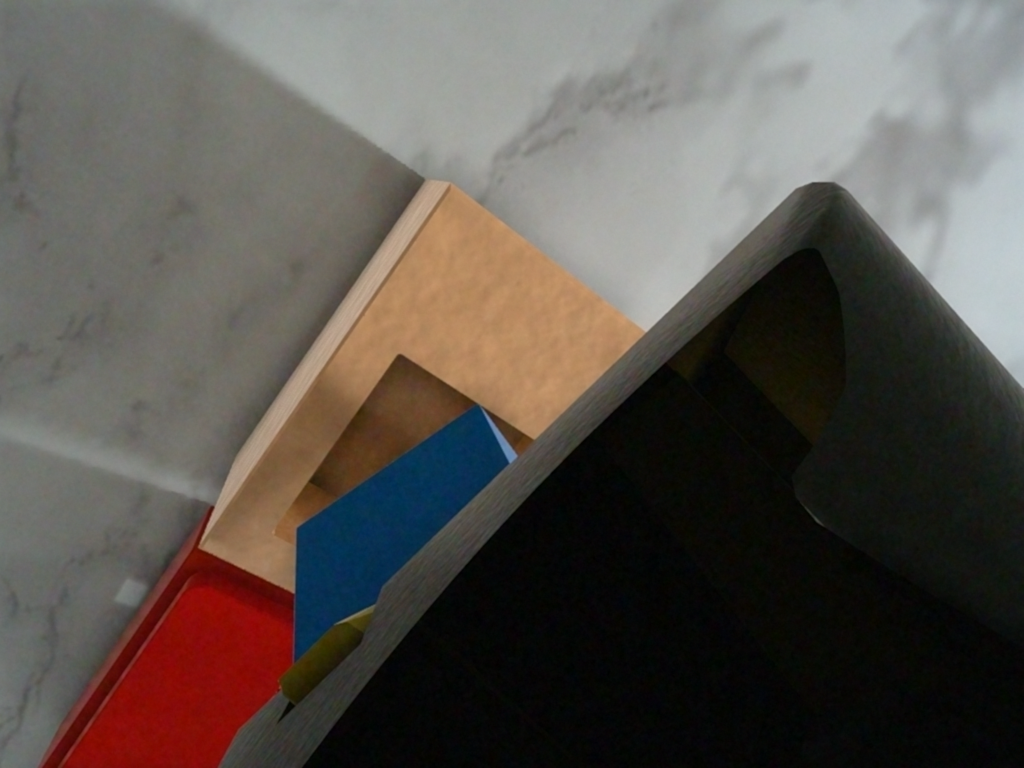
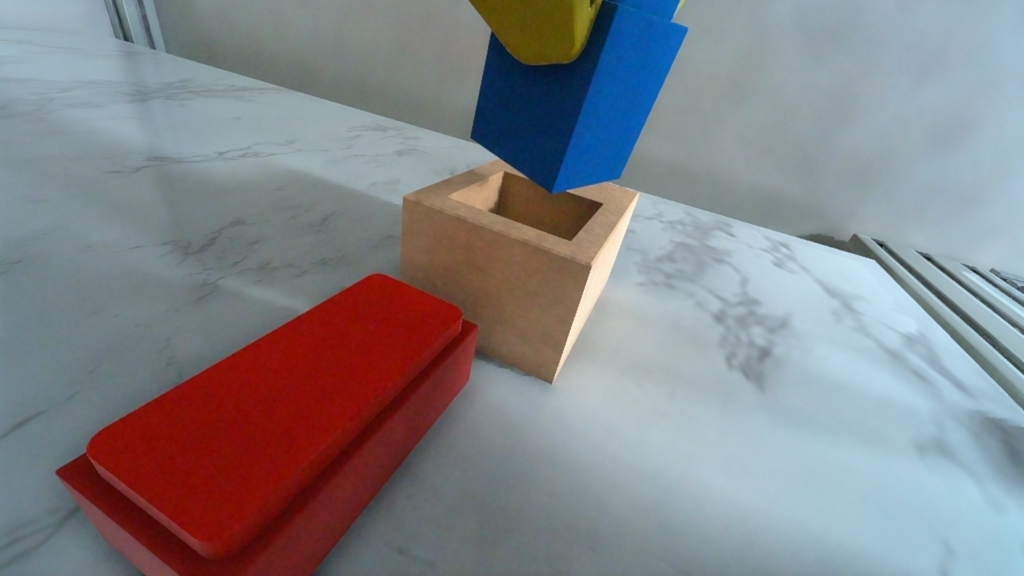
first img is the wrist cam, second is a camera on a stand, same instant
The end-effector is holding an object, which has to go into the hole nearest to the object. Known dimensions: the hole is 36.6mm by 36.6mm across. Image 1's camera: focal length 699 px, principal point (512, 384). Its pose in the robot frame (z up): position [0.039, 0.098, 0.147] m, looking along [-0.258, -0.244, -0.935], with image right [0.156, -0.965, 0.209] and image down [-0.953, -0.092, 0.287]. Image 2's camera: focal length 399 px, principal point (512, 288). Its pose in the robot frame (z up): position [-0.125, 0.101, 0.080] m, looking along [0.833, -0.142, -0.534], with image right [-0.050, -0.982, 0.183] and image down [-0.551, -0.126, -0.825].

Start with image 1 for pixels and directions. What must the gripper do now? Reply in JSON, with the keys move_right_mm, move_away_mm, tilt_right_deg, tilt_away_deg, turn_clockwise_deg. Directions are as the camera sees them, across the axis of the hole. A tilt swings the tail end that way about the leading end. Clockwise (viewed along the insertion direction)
{"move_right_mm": -1.6, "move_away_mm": -0.4, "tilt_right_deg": -2, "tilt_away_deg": -7, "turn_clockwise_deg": -20}
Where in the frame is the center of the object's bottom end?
(447, 534)
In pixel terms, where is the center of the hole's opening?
(427, 498)
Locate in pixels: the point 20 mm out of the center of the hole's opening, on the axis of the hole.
(441, 560)
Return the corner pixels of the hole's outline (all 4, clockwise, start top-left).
(398, 352), (574, 465), (453, 625), (270, 533)
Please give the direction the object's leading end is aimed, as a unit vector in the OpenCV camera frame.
[-0.26, -0.40, 0.88]
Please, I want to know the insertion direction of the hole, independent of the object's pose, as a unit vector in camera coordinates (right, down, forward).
[-0.21, -0.29, 0.93]
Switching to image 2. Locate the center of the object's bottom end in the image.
(546, 159)
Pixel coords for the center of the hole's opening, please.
(531, 200)
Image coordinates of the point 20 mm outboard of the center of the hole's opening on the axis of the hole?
(547, 130)
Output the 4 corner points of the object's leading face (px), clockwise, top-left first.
(469, 137), (543, 133), (620, 179), (551, 194)
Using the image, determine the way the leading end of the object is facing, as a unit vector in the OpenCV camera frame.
[-0.26, 0.75, 0.61]
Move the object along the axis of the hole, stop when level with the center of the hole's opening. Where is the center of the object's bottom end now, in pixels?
(537, 201)
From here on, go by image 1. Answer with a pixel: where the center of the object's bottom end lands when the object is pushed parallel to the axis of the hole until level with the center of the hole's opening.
(438, 498)
